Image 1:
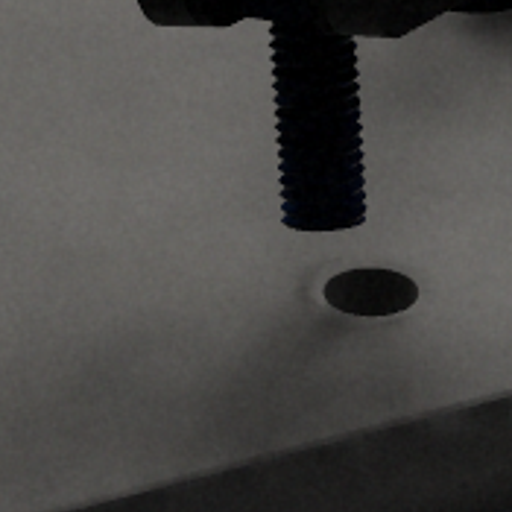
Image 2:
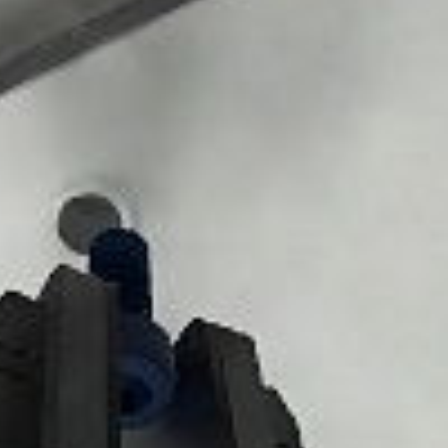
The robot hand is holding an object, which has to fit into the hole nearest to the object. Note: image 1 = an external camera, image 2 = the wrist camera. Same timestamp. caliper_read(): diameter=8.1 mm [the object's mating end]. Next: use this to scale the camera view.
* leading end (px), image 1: [324, 222]
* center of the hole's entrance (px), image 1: [371, 291]
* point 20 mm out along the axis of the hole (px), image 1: [375, 100]
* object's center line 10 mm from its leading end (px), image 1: [317, 117]
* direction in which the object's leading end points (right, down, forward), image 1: [0.08, 0.92, 0.38]
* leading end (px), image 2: [118, 249]
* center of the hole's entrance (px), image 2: [89, 225]
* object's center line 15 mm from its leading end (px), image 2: [119, 323]
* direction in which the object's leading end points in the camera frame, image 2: [0.00, -0.39, 0.92]
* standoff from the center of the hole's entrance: 7.1 mm
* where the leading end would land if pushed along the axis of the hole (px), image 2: [122, 229]
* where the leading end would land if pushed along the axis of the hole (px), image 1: [324, 287]
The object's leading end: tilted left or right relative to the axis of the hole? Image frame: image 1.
right
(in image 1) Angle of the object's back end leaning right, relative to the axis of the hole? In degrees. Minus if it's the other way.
-4
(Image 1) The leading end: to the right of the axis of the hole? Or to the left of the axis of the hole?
left
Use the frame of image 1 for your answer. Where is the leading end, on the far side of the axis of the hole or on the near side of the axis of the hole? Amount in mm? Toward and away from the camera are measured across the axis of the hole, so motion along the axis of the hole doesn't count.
far side, 0.6 mm
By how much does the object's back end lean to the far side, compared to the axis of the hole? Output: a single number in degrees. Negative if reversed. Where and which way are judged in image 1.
15
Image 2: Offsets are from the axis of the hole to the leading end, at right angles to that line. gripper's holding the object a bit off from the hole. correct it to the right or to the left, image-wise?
to the left
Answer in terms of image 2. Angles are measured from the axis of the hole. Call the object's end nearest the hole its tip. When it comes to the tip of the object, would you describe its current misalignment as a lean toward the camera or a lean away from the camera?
Toward
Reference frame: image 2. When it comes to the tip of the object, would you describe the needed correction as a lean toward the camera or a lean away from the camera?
Away
